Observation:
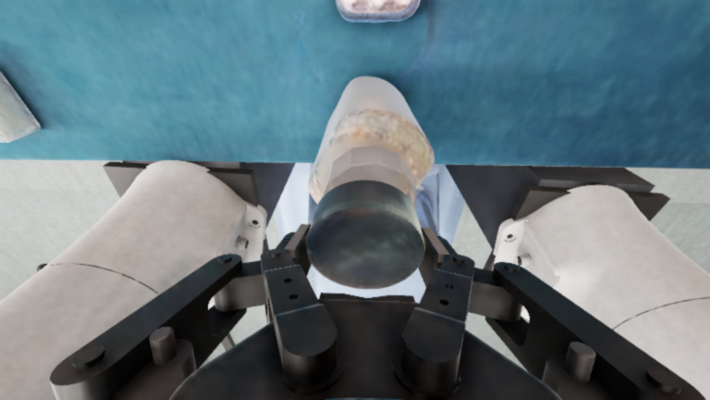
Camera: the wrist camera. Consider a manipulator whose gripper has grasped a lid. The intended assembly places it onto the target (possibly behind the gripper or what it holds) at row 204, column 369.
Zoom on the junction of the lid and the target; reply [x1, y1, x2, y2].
[270, 130, 440, 300]
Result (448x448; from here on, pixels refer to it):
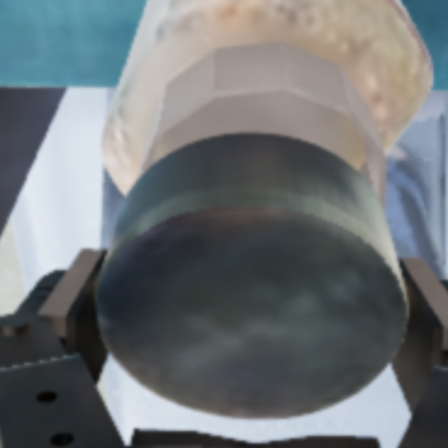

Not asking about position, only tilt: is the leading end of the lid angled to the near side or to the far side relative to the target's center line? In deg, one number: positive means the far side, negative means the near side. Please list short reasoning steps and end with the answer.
If it were straight, the lid would be seen about 40° from end-on
It's seen about 41° from end-on
Its tail end leans 41 - 40 = 1° to the far side, so its leading end points to the near side
So: -1

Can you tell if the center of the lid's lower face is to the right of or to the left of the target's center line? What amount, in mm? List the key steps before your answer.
Leading end at [251, 247], target at [262, 196]
Gap along the axis ≈ 3.6 mm
Pushed straight on, it lands at [251, 237]
Its miss has a component of 12.9 px left
Scale that way ≈ 4.46 px/mm
Offset = 12.9 / 4.46 = 2.9 mm
So: left, 2.9 mm

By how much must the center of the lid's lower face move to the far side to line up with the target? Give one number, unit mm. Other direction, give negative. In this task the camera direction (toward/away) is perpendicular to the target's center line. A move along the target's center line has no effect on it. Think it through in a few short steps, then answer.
Leading end at [251, 247], target at [262, 196]
Gap along the axis ≈ 3.6 mm
Pushed straight on, it lands at [251, 237]
Its miss has a component of 40.7 px to the far side
Scale that way ≈ 3.52 px/mm
Offset = 40.7 / 3.52 = 11.6 mm
So: -11.6

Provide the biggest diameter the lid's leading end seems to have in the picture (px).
272 px

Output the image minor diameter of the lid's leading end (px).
207 px

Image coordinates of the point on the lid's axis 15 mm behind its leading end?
[250, 294]

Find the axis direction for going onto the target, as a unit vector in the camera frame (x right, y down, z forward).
[0.02, -0.58, 0.82]

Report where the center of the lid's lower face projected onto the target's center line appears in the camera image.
[263, 205]
